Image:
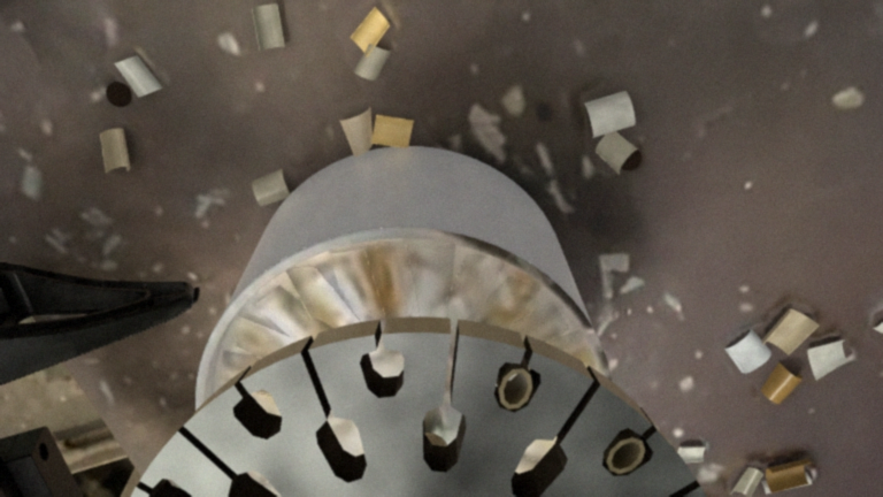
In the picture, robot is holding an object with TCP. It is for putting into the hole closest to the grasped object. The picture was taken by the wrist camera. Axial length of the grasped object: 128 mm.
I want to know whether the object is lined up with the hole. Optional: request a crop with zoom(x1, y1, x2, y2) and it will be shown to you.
zoom(300, 277, 520, 497)
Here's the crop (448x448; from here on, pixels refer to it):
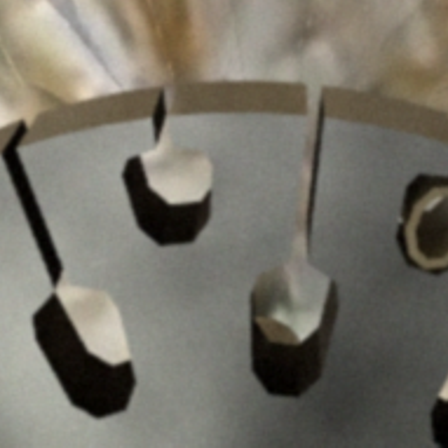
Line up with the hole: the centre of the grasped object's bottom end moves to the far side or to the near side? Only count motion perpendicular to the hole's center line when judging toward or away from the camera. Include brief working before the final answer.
Leading end at (261, 357), hole at (215, 287)
Gap along the axis ≈ 10.2 mm
Pushed straight in, it lands at (261, 315)
Its miss has a component of 28.3 px to the far side
Scale that way ≈ 5.22 px/mm
Offset = 28.3 / 5.22 = 5.4 mm
Answer: near side
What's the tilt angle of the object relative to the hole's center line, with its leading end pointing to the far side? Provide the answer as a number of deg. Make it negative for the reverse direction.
+15
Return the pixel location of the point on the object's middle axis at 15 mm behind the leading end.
(259, 401)
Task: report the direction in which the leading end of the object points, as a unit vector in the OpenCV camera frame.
[0.00, -0.15, 0.99]
